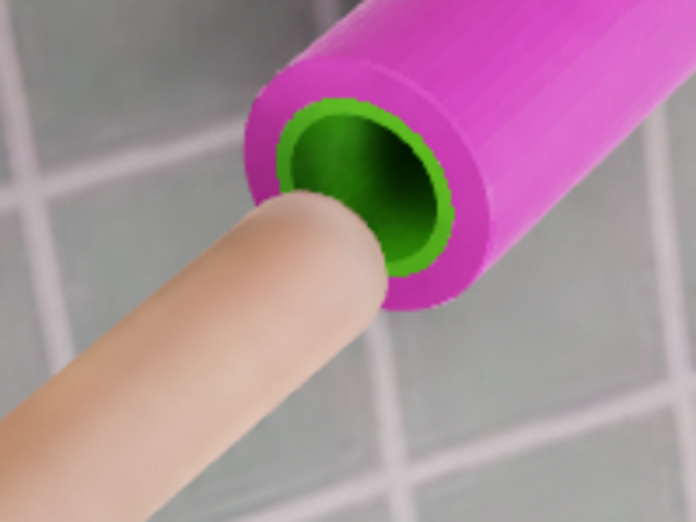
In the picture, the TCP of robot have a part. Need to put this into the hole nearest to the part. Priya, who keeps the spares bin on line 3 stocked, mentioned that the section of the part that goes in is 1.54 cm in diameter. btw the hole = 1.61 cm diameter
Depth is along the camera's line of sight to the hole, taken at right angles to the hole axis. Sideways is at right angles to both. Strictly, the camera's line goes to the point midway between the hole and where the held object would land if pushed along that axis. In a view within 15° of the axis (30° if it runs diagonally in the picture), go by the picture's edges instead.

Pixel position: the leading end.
(337, 244)

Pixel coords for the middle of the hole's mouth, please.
(362, 188)

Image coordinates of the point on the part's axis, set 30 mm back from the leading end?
(135, 417)

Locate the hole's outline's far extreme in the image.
(317, 229)

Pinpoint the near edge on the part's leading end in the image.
(372, 214)

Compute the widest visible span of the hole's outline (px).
167 px

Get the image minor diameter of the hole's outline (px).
123 px

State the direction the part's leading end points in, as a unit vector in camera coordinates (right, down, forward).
[0.71, -0.57, 0.42]

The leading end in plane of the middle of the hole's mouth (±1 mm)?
no

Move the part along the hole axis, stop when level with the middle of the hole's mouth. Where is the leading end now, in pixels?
(378, 208)

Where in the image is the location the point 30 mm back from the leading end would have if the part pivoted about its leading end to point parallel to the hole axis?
(156, 408)

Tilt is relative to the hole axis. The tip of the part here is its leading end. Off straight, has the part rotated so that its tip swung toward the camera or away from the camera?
Toward the camera

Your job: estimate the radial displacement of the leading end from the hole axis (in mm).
2.4 mm
